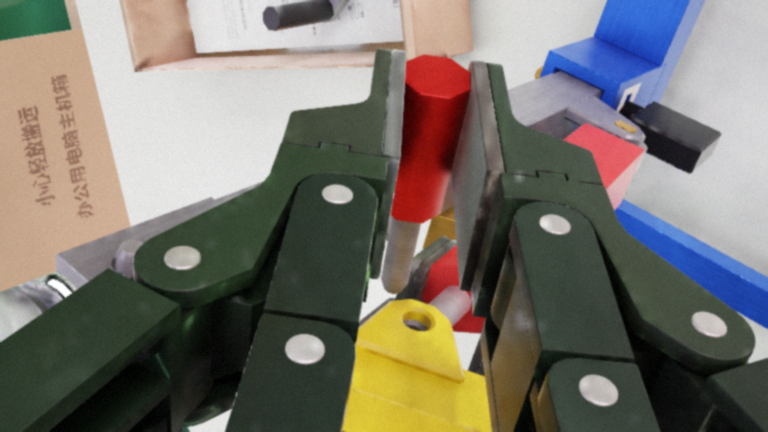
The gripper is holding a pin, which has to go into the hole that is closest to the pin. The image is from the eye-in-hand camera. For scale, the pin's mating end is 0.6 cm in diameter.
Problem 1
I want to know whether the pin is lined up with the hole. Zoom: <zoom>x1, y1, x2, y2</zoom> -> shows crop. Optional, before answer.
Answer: <zoom>230, 180, 480, 430</zoom>
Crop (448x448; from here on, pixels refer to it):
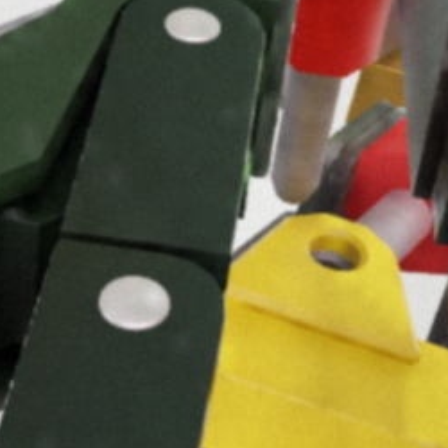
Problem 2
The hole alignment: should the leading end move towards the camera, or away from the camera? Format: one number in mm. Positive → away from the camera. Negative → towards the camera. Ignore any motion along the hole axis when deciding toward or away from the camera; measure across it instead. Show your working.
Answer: Leading end at [292, 190], hole at [336, 250]
Gap along the axis ≈ 2.4 mm
Pushed straight in, it lands at [287, 205]
Its miss has a component of 27.1 px away from the camera
Scale that way ≈ 4.94 px/mm
Offset = 27.1 / 4.94 = 5.5 mm
Answer: -5.5
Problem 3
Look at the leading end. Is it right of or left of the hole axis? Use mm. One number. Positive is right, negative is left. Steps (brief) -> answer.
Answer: Leading end at [292, 190], hole at [336, 250]
Gap along the axis ≈ 2.4 mm
Pushed straight in, it lands at [287, 205]
Its miss has a component of 59.8 px left
Scale that way ≈ 8.26 px/mm
Offset = 59.8 / 8.26 = 7.2 mm
Answer: -7.2
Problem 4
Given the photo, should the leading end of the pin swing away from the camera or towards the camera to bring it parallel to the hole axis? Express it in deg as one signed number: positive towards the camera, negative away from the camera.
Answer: +14
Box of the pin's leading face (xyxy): [270, 173, 313, 207]
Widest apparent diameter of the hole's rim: 54 px
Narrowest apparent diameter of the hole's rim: 33 px
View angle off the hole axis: 53 deg
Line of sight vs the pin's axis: 41 deg
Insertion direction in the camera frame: [-0.23, 0.83, 0.51]
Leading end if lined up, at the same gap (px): [341, 234]
